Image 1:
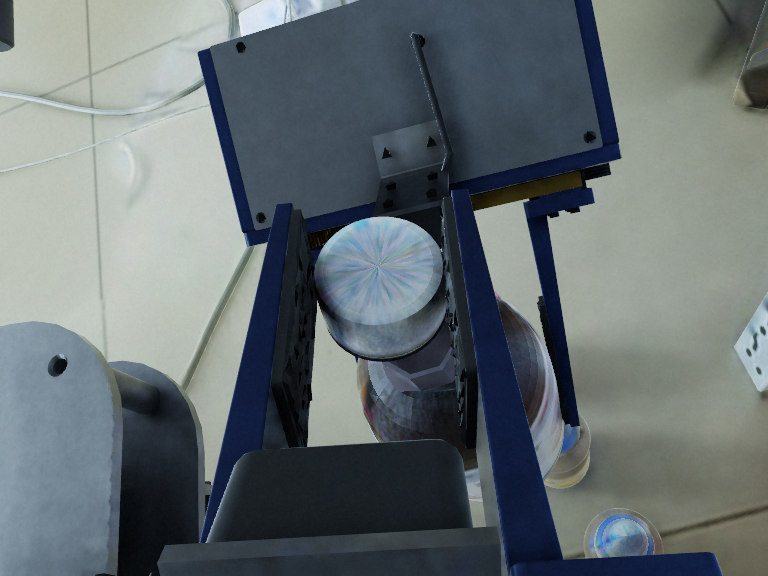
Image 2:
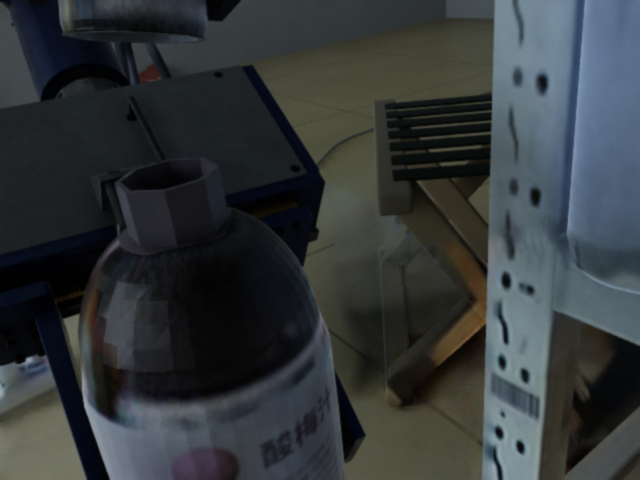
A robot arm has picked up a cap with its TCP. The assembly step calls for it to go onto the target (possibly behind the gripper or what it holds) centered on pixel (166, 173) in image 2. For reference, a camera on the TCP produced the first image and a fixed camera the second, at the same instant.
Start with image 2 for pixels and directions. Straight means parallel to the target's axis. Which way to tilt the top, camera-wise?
Toward the camera.
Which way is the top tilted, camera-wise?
Away from the camera.
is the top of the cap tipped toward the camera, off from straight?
no
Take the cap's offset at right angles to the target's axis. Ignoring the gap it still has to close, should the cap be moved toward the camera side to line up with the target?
No
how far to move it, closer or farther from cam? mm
farther, 2.7 mm
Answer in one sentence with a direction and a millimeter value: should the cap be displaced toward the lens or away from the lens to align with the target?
It should be displaced 2.7 mm away from the lens.
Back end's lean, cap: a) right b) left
a
